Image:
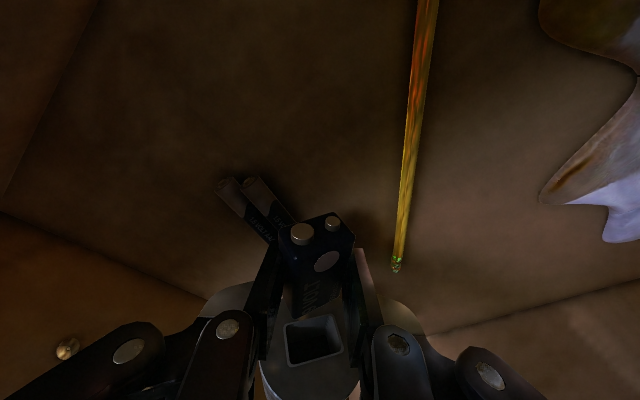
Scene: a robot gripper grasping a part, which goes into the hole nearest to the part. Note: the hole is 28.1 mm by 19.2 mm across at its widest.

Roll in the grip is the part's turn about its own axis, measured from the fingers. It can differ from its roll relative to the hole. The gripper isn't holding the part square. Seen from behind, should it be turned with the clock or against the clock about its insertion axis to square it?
It should be turned with the clock.
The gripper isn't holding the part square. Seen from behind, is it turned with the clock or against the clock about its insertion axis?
It's turned against the clock.
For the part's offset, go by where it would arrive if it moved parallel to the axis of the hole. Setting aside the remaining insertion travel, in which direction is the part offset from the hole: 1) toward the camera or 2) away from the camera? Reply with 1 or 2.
2
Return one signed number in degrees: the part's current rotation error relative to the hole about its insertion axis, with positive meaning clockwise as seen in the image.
-14
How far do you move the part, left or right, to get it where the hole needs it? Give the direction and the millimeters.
5.7 mm right
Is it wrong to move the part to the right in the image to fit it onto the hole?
No
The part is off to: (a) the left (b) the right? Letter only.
a
